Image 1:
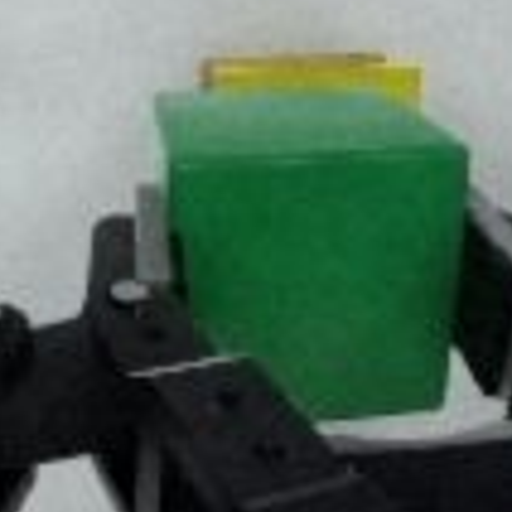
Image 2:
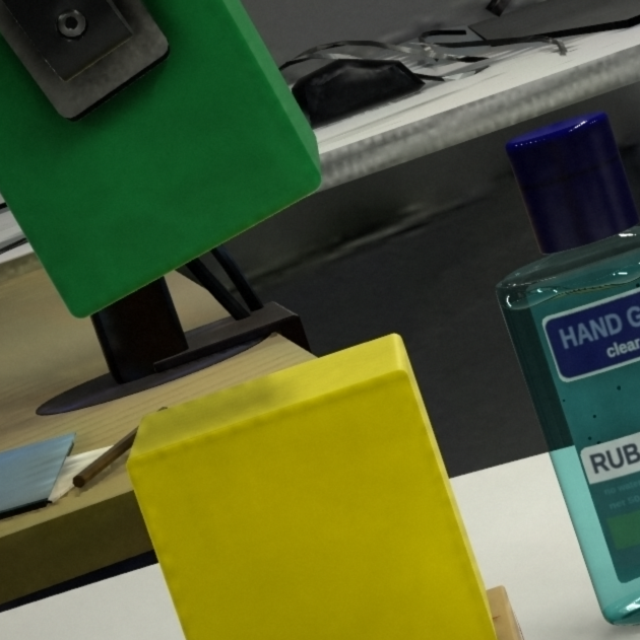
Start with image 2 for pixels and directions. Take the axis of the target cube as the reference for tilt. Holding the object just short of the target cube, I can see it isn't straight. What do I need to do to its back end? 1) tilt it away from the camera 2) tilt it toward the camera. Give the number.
1
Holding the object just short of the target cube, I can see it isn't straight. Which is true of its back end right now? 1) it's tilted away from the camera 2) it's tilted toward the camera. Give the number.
2
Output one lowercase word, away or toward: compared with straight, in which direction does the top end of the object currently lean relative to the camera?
toward
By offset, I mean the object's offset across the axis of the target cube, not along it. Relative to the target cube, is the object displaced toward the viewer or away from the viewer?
Away from the viewer
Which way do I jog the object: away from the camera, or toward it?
toward
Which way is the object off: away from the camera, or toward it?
away
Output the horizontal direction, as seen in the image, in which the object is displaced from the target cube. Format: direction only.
left
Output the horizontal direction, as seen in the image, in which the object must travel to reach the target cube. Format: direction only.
right
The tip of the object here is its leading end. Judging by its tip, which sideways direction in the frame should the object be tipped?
Left
